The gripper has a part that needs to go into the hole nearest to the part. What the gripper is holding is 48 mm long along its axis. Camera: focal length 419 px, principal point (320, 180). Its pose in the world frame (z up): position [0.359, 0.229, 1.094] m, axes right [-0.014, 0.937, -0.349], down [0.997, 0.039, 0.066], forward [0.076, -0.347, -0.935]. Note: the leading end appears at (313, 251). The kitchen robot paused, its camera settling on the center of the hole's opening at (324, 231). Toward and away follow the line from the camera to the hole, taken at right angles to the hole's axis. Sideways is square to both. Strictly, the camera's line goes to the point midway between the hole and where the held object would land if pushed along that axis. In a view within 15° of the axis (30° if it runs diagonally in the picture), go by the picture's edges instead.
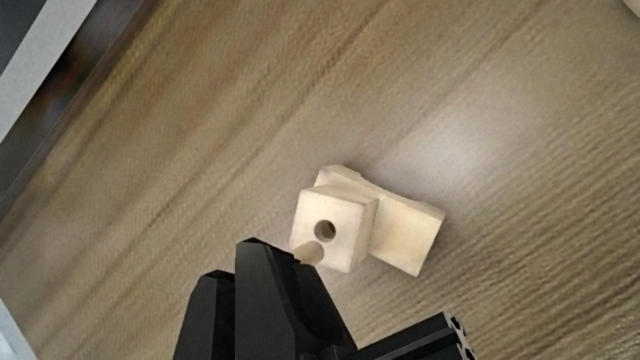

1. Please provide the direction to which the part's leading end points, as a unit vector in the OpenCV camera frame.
[0.36, -0.07, 0.93]
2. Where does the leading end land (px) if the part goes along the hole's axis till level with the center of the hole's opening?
(326, 243)
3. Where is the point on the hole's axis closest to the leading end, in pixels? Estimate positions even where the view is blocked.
(311, 238)
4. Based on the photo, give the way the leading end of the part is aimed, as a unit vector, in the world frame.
[0.00, 0.01, -1.00]
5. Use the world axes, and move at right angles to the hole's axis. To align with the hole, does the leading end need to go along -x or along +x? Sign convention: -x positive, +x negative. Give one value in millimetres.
5
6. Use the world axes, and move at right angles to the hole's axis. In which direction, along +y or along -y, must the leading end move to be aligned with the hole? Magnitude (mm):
1 mm -y
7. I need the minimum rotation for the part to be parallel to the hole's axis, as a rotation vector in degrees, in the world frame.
[0, 0, 0]
